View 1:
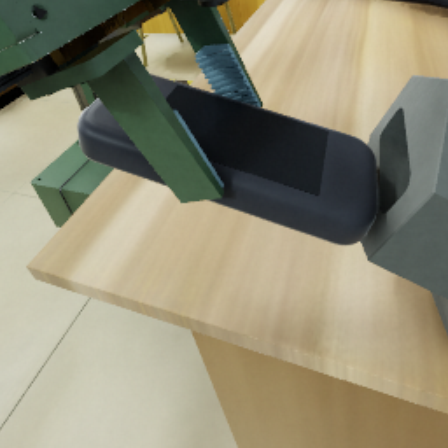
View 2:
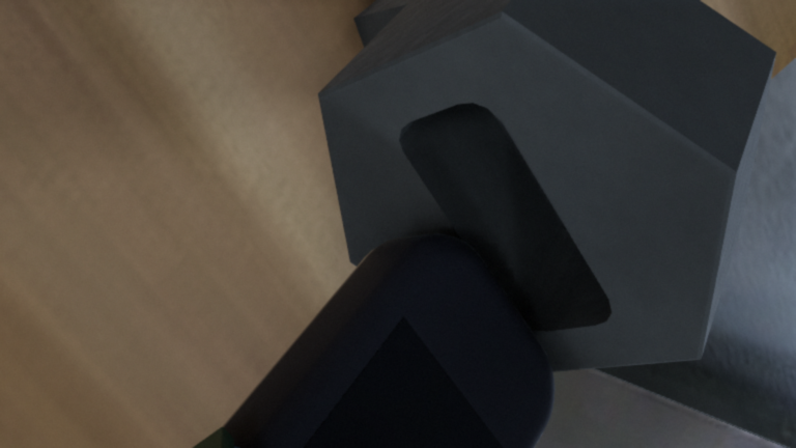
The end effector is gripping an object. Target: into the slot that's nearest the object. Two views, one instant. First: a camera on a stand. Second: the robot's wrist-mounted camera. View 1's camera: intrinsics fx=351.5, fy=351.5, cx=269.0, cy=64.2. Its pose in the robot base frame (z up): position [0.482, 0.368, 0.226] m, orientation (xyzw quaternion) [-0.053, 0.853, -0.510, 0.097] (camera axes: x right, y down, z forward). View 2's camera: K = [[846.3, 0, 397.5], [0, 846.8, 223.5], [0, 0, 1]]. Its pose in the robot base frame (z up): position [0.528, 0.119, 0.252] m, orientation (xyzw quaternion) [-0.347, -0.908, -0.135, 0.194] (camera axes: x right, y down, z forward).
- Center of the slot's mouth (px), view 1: (392, 155)
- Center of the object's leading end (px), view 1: (372, 193)
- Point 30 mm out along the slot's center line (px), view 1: (342, 132)
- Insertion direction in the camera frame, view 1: [0.91, 0.41, -0.05]
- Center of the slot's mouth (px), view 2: (506, 227)
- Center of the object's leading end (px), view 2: (487, 300)
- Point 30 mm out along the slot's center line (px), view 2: (455, 312)
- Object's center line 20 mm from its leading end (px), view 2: (447, 358)
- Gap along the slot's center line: 4 mm
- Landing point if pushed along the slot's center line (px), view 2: (493, 291)
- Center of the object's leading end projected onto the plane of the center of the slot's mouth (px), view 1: (379, 196)
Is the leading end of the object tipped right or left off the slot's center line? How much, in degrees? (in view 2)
4° right
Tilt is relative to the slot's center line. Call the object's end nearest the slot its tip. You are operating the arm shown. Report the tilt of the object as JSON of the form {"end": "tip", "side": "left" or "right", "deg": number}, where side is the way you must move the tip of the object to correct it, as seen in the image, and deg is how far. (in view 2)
{"end": "tip", "side": "left", "deg": 4}
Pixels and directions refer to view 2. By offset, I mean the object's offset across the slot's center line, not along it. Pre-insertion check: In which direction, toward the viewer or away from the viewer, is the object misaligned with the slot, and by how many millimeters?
Away from the viewer, 23 mm
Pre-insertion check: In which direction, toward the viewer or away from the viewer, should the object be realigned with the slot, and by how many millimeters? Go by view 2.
Toward the viewer, 23 mm
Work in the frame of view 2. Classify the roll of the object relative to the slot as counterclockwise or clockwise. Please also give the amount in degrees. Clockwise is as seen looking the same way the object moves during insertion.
0°
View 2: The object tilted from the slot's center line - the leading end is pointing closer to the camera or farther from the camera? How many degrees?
8° closer
